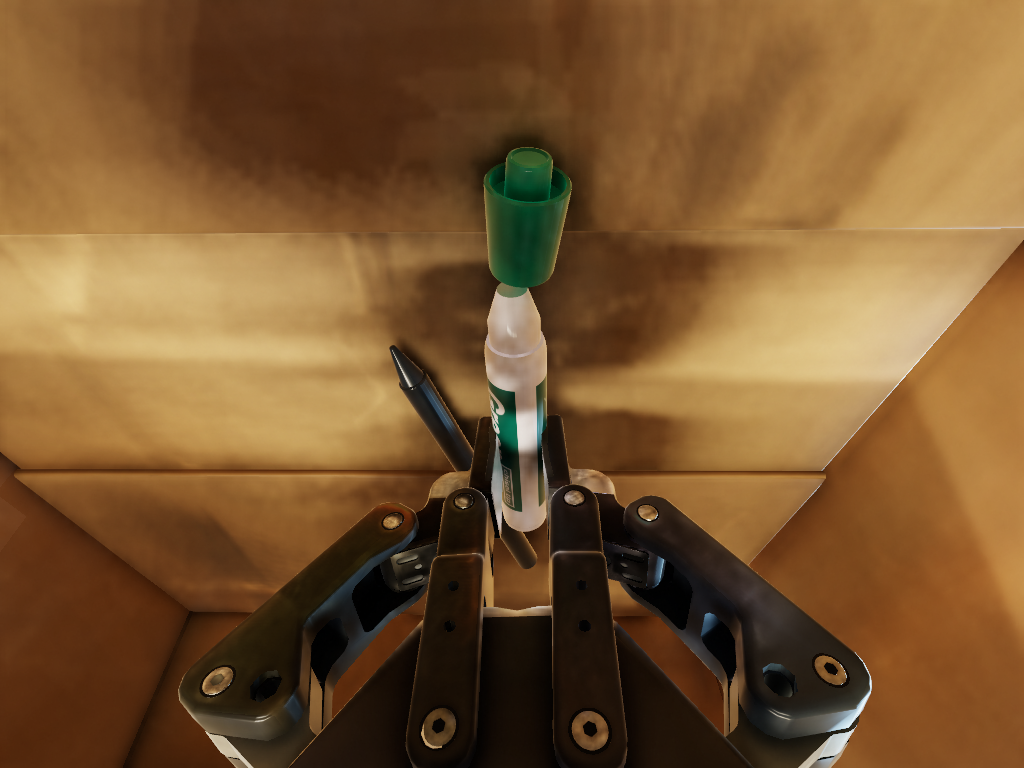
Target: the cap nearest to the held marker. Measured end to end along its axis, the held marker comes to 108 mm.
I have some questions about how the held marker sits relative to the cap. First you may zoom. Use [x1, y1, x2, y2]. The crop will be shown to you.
[400, 210, 630, 440]
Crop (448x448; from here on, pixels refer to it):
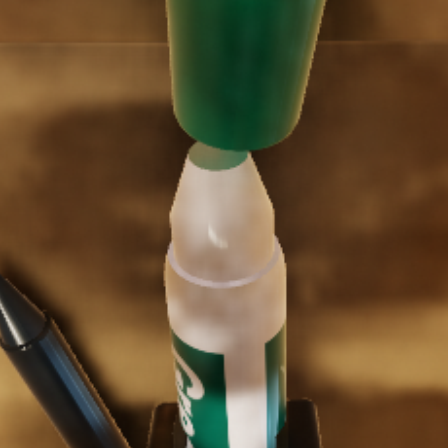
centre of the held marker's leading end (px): (218, 153)
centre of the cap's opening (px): (236, 112)
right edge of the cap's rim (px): (293, 116)
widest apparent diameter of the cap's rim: 114 px
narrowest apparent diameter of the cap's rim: 70 px
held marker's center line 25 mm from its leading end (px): (226, 294)
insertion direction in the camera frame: [0.05, -0.65, -0.76]
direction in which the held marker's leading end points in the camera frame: [-0.05, -0.71, -0.70]
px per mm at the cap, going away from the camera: 4.8
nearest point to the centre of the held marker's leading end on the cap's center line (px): (233, 145)
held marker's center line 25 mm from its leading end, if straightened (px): (210, 283)
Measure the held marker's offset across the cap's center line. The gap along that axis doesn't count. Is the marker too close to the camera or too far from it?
Too close
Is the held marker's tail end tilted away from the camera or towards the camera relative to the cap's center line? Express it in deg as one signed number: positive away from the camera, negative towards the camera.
-4.8
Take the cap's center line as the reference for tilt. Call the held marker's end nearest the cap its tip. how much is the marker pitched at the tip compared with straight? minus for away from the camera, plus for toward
-4.8°
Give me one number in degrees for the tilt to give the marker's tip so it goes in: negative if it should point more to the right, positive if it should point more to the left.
-5.8°
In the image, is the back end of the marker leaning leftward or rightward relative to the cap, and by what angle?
Rightward, 5.8°
